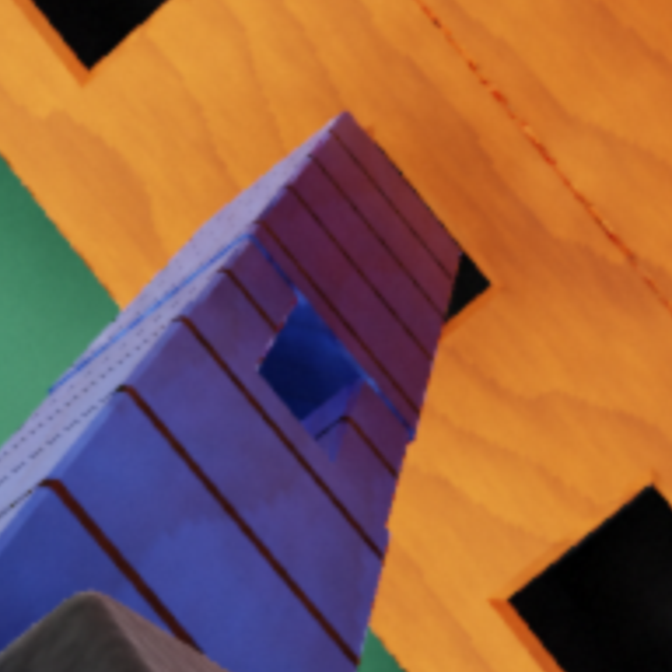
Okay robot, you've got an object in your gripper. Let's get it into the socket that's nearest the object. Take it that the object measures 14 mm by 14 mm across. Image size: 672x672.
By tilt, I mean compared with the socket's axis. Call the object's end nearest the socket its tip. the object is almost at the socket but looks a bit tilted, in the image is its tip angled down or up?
its tip is angled up.
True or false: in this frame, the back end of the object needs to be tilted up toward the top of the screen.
True
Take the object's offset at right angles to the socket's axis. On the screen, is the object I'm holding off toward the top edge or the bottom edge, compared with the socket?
top
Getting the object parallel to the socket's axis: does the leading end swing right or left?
Right
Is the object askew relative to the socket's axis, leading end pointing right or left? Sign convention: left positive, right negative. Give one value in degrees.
10
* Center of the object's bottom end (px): (333, 237)
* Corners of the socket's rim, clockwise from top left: (225, 258), (372, 131), (497, 285), (346, 412)
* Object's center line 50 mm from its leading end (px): (254, 374)
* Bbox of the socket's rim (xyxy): [225, 131, 497, 412]
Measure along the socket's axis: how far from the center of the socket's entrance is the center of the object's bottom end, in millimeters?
Unclear when looking along the axis: about 13 to 35 mm. A look from the side would help.
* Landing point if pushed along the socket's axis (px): (385, 239)
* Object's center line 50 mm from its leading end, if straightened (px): (101, 228)
